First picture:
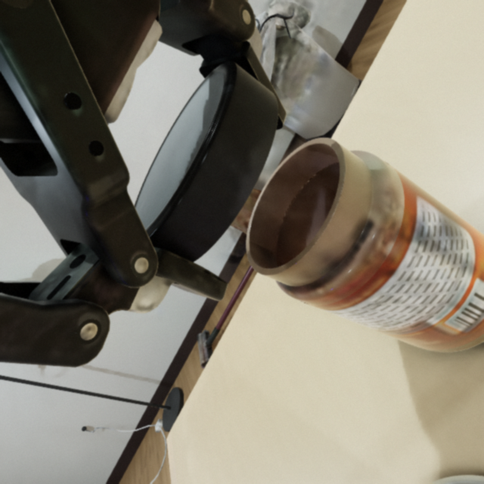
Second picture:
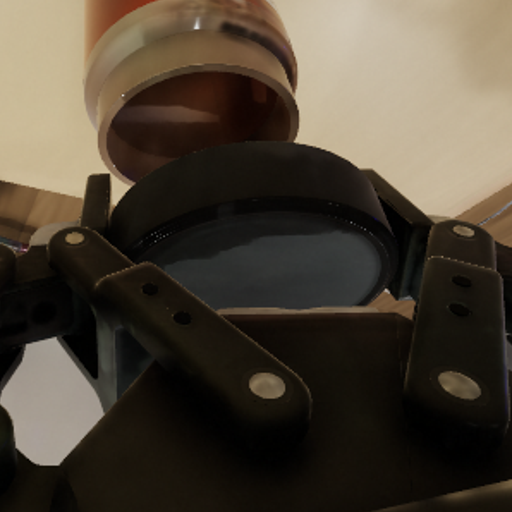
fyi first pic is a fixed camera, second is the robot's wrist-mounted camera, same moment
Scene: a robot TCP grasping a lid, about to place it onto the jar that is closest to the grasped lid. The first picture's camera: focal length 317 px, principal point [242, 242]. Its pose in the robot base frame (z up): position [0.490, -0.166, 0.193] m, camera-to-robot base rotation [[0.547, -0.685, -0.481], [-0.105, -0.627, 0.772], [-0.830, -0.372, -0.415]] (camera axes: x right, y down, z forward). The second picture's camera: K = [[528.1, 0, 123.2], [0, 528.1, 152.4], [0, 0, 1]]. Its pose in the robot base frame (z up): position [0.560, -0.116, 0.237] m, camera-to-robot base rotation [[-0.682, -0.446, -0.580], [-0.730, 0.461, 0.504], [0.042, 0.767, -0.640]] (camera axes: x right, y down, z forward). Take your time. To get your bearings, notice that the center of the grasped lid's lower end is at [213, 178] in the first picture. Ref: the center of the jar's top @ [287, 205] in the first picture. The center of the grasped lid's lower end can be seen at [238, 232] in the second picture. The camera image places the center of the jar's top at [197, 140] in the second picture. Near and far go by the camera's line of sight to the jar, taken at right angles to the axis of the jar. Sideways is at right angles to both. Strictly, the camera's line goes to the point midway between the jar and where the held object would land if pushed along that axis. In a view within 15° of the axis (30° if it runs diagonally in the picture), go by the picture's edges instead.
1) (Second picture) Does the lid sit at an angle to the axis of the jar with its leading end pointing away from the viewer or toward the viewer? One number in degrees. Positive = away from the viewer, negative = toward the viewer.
4

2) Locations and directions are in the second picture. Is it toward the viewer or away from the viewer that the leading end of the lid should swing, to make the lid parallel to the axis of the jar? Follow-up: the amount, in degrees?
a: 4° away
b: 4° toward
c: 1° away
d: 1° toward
b

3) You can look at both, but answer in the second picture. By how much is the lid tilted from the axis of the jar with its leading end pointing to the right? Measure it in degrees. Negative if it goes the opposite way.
0

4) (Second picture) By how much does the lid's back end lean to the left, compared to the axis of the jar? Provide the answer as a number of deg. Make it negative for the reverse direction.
0
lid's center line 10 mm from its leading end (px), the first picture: [191, 165]
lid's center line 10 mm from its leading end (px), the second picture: [244, 263]
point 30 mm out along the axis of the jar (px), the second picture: [211, 217]
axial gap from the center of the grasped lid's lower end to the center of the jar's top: 37 mm
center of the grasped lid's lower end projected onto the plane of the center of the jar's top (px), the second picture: [217, 134]
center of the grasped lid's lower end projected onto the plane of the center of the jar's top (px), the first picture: [287, 217]

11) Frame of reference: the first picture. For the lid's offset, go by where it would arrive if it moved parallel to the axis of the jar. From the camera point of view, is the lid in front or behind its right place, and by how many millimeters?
In front, 5 mm

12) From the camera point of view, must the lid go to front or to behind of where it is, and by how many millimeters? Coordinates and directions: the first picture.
To behind, 5 mm
